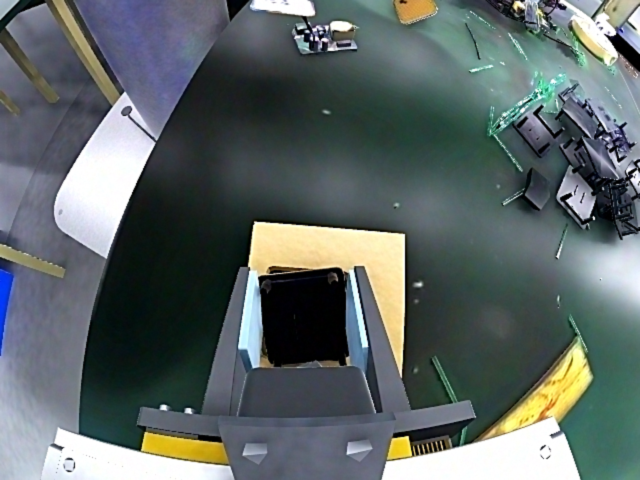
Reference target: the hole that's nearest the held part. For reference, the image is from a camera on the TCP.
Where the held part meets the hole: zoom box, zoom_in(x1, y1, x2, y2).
zoom_in(180, 200, 390, 410)
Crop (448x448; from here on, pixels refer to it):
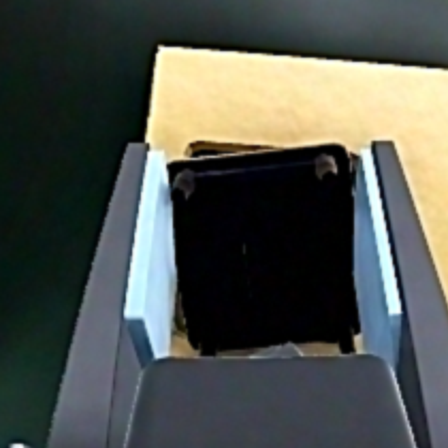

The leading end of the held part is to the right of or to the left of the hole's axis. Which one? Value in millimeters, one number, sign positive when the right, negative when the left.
-0.4

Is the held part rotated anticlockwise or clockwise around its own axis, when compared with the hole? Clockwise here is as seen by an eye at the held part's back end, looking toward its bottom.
anticlockwise

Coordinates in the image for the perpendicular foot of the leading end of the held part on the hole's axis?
[267, 242]

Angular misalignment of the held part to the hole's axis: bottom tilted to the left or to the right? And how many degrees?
1° right

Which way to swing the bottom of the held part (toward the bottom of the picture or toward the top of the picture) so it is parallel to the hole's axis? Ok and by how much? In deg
21° down

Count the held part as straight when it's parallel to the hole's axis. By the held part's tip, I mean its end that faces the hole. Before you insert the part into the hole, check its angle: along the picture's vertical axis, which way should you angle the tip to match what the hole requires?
Down

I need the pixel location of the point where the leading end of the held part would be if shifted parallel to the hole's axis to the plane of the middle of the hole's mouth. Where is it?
[265, 252]

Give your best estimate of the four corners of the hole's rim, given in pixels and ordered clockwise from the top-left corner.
[184, 138], [363, 152], [352, 349], [167, 336]

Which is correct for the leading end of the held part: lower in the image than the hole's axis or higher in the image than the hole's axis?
lower

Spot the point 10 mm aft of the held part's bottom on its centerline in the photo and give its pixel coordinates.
[265, 266]

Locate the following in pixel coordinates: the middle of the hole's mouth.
[266, 244]

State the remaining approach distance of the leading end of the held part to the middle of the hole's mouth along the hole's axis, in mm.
Hard to tell when looking along the axis: probably 1 to 17 mm. A look from the side would settle it.

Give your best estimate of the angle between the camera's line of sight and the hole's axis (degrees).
3

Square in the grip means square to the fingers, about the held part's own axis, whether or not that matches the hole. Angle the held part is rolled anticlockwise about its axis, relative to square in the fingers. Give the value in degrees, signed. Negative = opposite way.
6

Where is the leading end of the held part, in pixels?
[265, 250]
